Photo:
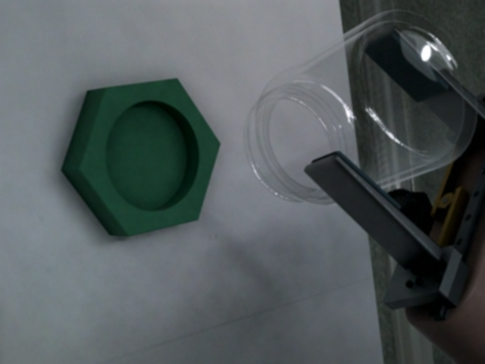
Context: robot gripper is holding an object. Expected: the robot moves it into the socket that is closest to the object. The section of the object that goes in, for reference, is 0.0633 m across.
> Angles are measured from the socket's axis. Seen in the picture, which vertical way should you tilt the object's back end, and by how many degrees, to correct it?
Down, 14.3°
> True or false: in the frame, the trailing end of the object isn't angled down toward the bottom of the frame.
True
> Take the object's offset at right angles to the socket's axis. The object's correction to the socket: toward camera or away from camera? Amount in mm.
Toward camera, 31 mm.
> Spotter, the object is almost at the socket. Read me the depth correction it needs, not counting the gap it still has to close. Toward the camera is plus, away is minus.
+31 mm
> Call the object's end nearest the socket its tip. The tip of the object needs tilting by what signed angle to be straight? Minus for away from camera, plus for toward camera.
+2.6°
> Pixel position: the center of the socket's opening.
[153, 155]
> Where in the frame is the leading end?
[289, 147]
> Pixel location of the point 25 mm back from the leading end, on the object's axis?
[317, 134]
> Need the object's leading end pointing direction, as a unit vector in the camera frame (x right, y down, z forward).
[-0.54, 0.25, 0.80]
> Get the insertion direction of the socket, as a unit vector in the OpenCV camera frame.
[-0.61, 0.01, 0.79]
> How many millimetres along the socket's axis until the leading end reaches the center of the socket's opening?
86 mm
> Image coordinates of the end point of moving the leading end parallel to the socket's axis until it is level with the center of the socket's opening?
[197, 152]
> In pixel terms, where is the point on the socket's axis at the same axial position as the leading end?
[243, 151]
